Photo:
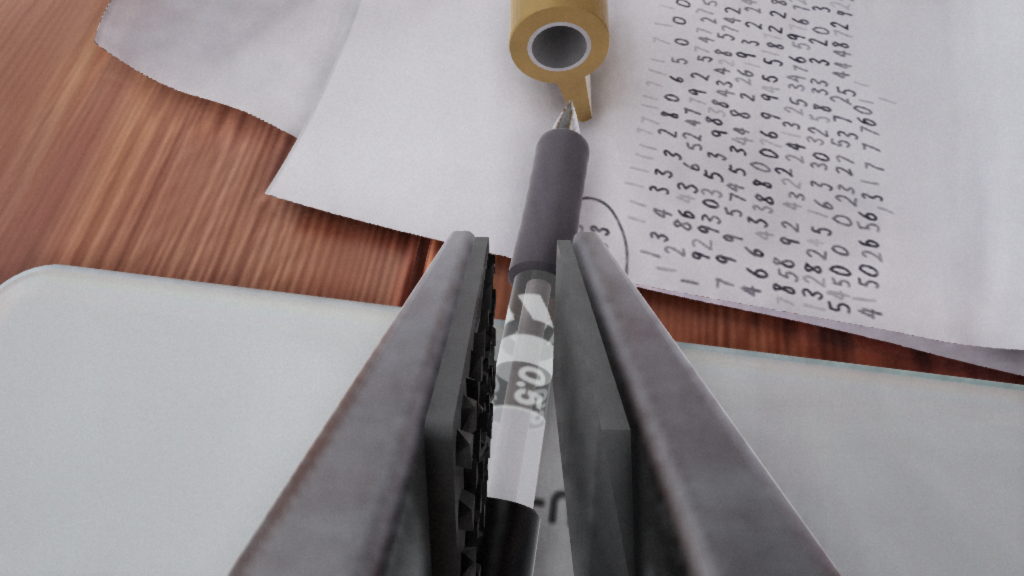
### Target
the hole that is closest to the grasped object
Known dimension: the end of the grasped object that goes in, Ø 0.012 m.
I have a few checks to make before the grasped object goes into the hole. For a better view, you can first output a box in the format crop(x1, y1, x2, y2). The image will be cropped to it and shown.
crop(410, 0, 710, 300)
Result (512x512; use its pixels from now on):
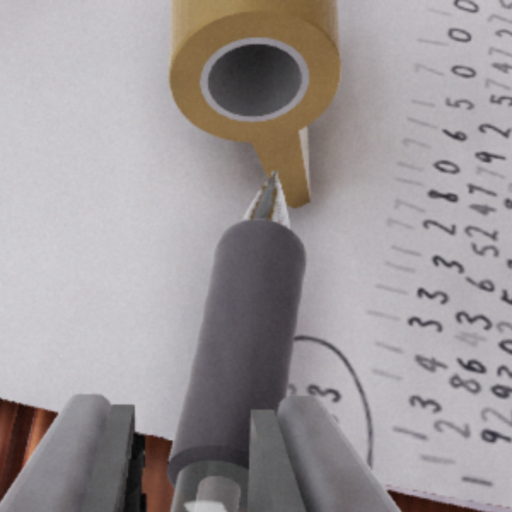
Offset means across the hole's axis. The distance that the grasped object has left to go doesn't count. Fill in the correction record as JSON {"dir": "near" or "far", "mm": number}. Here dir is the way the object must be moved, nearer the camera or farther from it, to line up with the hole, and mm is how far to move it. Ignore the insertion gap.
{"dir": "near", "mm": 6.9}
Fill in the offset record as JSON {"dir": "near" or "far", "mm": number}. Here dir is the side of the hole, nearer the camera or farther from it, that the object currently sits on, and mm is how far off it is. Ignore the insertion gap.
{"dir": "far", "mm": 6.9}
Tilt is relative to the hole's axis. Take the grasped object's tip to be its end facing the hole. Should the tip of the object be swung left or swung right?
It should be swung left.
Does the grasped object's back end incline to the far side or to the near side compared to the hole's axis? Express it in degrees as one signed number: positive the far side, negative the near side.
-12
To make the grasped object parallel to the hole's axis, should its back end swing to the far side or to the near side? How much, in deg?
far side, 12°
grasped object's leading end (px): x=275, y=172
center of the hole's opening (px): x=254, y=81
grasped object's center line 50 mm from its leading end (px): x=223, y=461
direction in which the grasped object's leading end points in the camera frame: [0.17, -0.82, 0.55]
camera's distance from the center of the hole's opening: 14.1 cm
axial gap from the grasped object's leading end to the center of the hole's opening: 9.6 mm
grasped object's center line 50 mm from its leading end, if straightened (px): x=283, y=508
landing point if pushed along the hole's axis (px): x=273, y=118
